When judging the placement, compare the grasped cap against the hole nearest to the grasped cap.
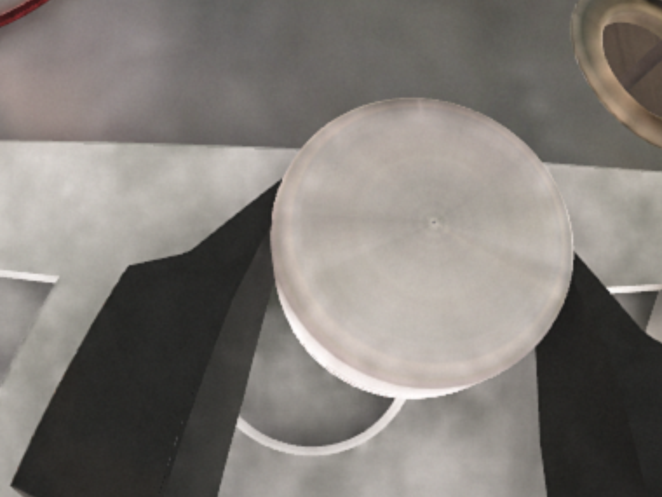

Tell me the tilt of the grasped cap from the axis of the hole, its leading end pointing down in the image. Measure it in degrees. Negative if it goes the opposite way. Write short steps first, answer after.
Leading end at (409, 265)
10 mm back along its center line: (421, 244)
If it were straight, that would be at (422, 251)
The difference has a component of 6.5 px up in the image
At about 6.79 px/mm, that's 6.5 / 6.79 = 1.0 mm
Its top leans asin(1.0 / 10) = 6° that way, so its leading end points down in the image
Answer: +6
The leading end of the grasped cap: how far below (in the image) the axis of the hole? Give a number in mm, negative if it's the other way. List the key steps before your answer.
Leading end at (409, 265), hole at (308, 346)
Gap along the axis ≈ 21.7 mm
Pushed straight in, it lands at (389, 287)
Its miss has a component of 63.4 px up in the image
Scale that way ≈ 4.98 px/mm
Offset = 63.4 / 4.98 = 12.7 mm
Answer: -12.7
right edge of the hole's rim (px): (418, 350)
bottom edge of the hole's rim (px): (306, 455)
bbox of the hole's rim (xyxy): [199, 238, 417, 455]
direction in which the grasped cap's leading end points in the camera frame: [-0.21, 0.43, 0.88]
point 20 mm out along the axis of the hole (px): (307, 341)
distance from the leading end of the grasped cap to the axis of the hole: 20.3 mm
